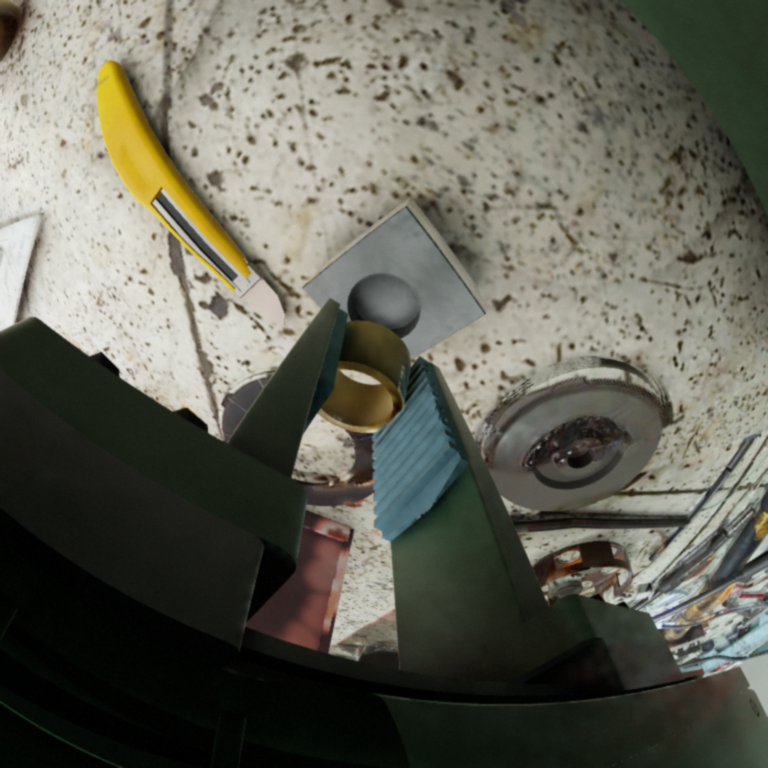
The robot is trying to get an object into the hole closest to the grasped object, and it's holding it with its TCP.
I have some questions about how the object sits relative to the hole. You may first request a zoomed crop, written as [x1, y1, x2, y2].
[230, 200, 460, 430]
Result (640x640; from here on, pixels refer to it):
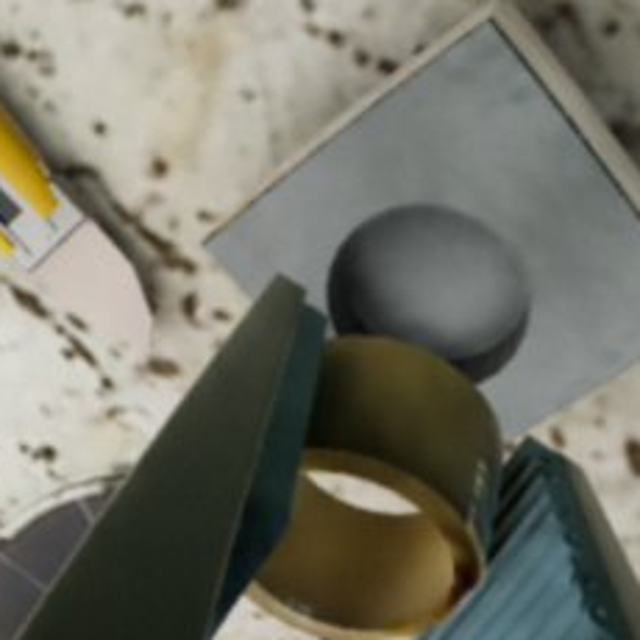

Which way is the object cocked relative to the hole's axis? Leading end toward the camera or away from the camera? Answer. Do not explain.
Toward

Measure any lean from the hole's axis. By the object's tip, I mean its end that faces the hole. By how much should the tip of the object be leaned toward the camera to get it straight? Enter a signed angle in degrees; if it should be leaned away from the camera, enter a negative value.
-10°

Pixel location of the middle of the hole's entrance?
(427, 302)

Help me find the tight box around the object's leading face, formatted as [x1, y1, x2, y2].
[260, 335, 503, 530]

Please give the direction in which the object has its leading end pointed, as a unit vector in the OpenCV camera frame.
[0.17, -0.68, 0.71]

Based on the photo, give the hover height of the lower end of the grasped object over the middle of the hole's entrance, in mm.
36.6 mm

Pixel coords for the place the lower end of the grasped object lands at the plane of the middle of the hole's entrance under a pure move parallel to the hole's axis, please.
(422, 303)

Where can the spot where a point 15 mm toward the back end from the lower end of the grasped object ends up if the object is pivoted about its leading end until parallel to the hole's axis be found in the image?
(354, 522)
